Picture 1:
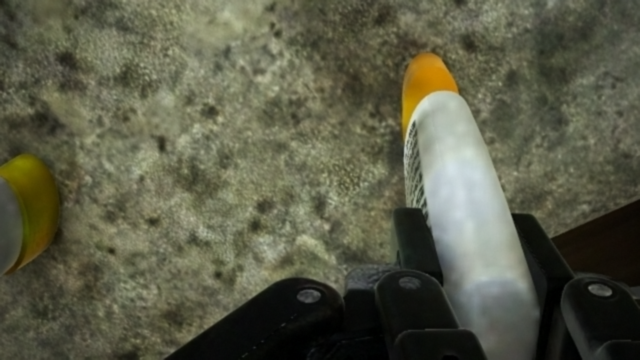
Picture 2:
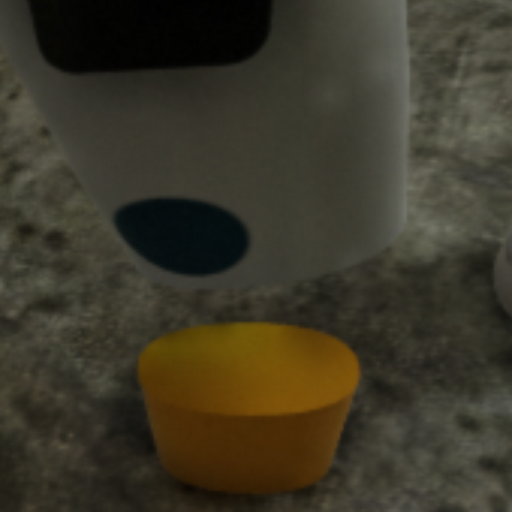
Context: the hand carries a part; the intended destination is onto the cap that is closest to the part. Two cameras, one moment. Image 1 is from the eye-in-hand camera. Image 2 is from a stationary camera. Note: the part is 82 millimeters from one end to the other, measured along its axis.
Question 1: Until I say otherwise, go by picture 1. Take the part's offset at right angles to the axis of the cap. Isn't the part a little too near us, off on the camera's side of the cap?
Yes

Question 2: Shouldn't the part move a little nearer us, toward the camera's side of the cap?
No

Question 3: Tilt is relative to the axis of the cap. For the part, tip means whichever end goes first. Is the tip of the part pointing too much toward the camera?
Yes

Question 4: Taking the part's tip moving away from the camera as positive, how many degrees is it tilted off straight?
-13°

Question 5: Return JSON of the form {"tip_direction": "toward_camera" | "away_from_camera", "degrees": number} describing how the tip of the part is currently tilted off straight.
{"tip_direction": "toward_camera", "degrees": 13}
